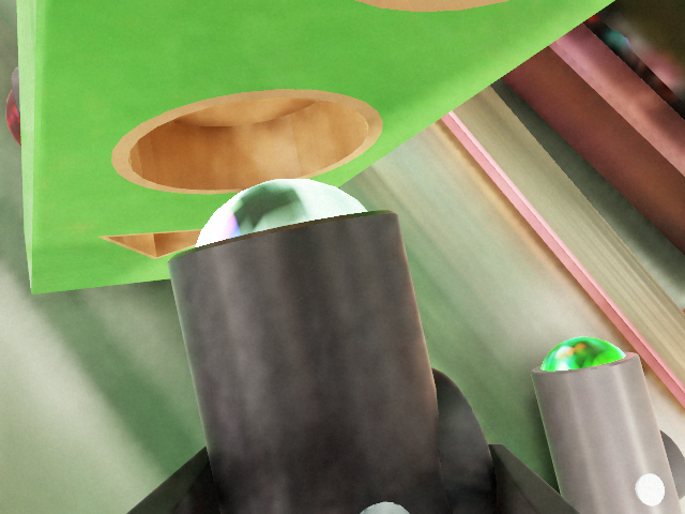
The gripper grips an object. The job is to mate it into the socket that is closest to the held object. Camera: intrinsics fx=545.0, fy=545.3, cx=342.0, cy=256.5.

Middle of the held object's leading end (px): (272, 182)
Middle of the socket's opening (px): (253, 152)
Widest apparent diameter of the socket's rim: 241 px
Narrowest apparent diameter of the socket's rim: 86 px
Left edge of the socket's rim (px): (133, 171)
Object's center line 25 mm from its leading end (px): (300, 310)
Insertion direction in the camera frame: [-0.19, -0.97, 0.14]
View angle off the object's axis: 80°
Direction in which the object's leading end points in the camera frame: [-0.21, -0.98, 0.01]
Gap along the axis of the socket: 6.6 mm
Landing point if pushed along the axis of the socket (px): (266, 149)

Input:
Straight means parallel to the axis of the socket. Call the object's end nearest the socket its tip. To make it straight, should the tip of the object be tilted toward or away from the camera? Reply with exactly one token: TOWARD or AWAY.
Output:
AWAY

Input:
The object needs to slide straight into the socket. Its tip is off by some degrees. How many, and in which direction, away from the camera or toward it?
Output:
7 degrees, toward the camera.

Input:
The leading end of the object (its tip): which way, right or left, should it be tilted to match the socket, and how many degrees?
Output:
Right, 2°

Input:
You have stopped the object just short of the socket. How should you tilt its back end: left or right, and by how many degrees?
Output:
Left, 2°

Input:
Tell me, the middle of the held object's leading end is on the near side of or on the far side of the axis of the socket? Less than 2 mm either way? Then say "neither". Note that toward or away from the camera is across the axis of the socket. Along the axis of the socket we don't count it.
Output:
neither

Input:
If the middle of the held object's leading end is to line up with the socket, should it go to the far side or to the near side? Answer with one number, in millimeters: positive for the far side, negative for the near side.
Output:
0.3

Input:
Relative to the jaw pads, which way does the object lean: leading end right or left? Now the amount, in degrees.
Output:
Left, 13°
